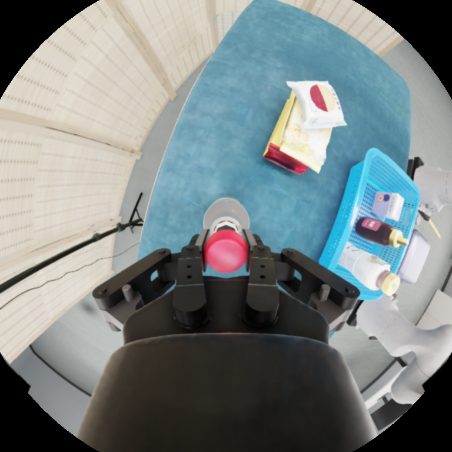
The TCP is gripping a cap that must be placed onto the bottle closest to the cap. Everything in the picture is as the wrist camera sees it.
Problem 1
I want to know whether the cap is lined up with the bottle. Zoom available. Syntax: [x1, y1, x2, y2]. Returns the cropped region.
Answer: [170, 200, 270, 300]
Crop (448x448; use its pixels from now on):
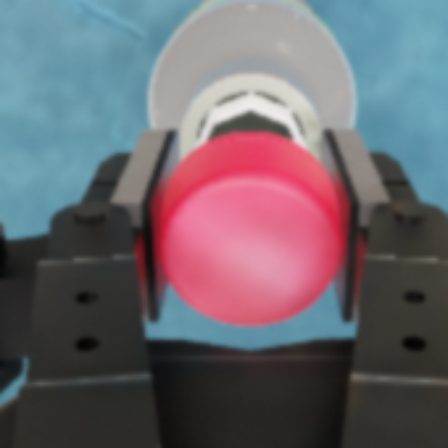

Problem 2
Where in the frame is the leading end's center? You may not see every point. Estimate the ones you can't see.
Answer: (250, 211)

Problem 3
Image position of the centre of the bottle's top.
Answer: (250, 160)

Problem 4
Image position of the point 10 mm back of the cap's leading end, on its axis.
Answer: (250, 238)

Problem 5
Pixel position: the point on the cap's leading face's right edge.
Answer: (336, 213)

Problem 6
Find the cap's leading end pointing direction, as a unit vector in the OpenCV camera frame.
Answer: [0.00, -0.34, 0.94]

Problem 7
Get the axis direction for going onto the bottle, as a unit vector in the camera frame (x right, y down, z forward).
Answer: [0.01, -0.21, 0.98]

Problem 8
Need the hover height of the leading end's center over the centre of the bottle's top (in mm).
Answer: 32

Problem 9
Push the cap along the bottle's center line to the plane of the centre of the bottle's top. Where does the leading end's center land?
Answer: (251, 163)

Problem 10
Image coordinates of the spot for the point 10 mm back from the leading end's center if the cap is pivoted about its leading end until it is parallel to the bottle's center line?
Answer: (249, 231)

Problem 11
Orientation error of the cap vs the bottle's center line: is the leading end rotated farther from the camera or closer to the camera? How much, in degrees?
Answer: 7.6° closer

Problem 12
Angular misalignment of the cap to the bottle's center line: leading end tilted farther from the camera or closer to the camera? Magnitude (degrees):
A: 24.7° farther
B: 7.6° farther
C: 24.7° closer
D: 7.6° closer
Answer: D

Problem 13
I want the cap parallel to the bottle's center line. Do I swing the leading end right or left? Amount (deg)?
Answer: 0.9° right

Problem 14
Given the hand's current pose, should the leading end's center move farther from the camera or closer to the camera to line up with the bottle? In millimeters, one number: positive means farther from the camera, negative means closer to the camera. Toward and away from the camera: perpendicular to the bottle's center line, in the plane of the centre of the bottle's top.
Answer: -1
